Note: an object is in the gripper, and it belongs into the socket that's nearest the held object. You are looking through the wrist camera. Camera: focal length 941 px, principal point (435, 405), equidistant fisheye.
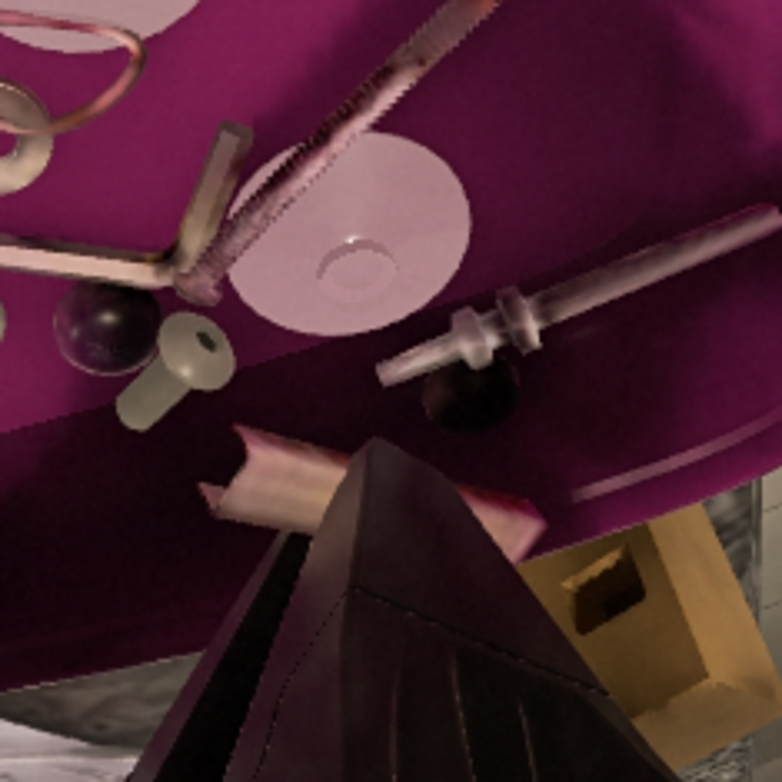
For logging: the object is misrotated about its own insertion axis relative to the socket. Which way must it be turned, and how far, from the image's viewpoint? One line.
clockwise 15.8 degrees
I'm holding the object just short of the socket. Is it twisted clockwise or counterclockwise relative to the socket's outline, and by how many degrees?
Counterclockwise, 15.8 degrees.
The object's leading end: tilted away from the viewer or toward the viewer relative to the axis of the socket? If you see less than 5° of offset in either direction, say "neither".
neither
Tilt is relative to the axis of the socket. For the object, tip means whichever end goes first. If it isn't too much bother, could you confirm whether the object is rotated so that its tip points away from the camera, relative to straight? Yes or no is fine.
Yes
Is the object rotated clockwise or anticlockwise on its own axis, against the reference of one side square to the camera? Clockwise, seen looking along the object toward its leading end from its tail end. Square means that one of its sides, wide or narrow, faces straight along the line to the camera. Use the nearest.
Clockwise
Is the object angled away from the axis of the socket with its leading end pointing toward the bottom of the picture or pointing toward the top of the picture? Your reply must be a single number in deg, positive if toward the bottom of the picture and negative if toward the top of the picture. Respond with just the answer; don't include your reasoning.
-9.4
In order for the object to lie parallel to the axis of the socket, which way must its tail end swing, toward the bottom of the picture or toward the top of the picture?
Up
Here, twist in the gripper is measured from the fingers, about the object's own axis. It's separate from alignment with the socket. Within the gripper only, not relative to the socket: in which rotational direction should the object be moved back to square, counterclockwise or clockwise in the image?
Clockwise
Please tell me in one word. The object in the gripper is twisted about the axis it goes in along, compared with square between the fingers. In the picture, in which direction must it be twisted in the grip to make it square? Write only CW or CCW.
CW
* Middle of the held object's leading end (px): (520, 535)
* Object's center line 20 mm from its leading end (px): (412, 513)
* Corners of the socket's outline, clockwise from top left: (560, 584), (627, 542), (648, 597), (578, 638)
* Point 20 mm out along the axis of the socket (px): (522, 552)
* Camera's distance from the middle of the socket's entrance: 13.9 cm
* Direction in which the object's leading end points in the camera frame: [0.68, 0.23, 0.70]
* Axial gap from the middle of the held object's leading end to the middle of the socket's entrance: 22 mm
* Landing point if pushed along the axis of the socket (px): (608, 579)
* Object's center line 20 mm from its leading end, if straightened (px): (417, 483)
